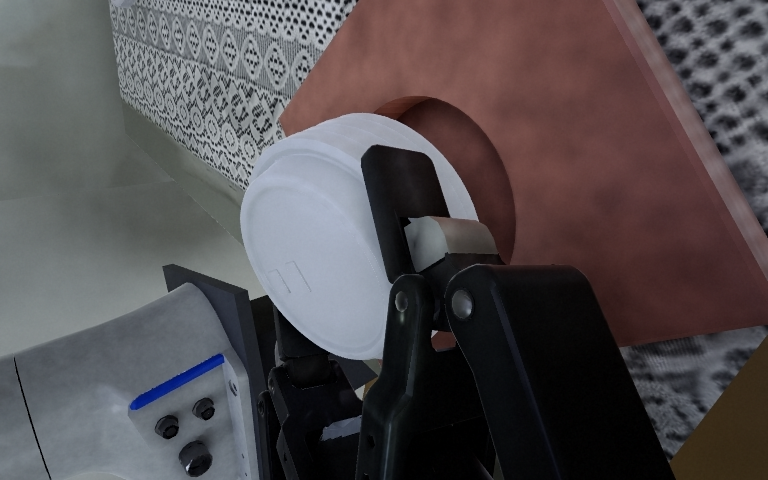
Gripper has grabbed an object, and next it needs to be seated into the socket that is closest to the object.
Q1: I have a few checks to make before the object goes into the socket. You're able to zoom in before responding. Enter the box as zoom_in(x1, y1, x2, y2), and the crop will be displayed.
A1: zoom_in(190, 0, 650, 460)
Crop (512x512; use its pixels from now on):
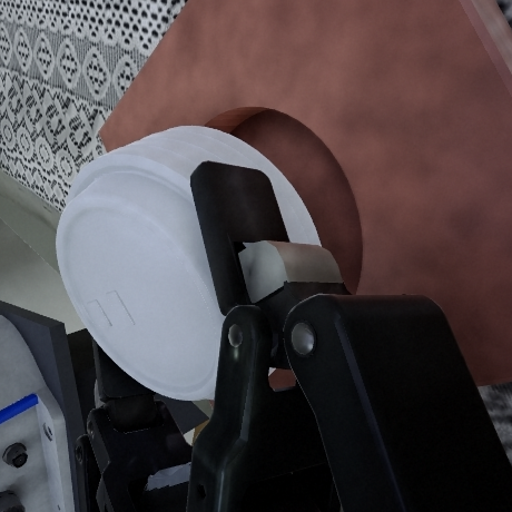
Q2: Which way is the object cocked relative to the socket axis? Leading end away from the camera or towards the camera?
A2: Away
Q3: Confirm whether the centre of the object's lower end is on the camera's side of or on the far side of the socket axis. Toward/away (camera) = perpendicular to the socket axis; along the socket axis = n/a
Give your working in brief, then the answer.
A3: Leading end at (213, 248), socket at (248, 238)
Gap along the axis ≈ 10.5 mm
Pushed straight in, it lands at (235, 242)
Its miss has a component of 13.7 px away from the camera
Scale that way ≈ 2.04 px/mm
Offset = 13.7 / 2.04 = 6.7 mm
Answer: Far side
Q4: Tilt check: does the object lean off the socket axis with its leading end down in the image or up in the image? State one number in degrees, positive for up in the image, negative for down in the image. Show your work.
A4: Leading end at (213, 248)
30 mm back along its center line: (154, 292)
If it were straight, that would be at (140, 267)
The difference has a component of 27.2 px down in the image
At about 3.37 px/mm, that's 27.2 / 3.37 = 8.1 mm
Its tail end leans asin(8.1 / 30) = 16° that way, so its leading end points up in the image
Answer: +16
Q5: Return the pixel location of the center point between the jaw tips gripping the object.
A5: (155, 222)
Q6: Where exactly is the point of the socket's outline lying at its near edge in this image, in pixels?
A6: (357, 208)
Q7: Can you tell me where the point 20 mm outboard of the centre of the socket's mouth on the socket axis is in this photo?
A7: (205, 249)
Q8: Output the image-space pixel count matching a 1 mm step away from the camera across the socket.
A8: 2.1
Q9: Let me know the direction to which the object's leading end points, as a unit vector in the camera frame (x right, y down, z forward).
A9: [0.58, -0.46, 0.67]
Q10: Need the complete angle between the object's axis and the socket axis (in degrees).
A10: 16°
